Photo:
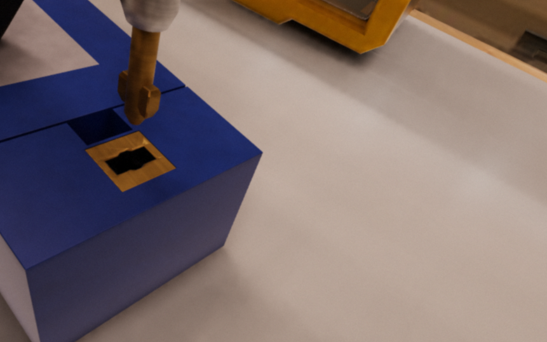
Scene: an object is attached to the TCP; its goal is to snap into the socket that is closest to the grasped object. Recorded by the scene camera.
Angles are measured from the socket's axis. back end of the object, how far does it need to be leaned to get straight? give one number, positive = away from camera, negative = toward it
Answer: -5°
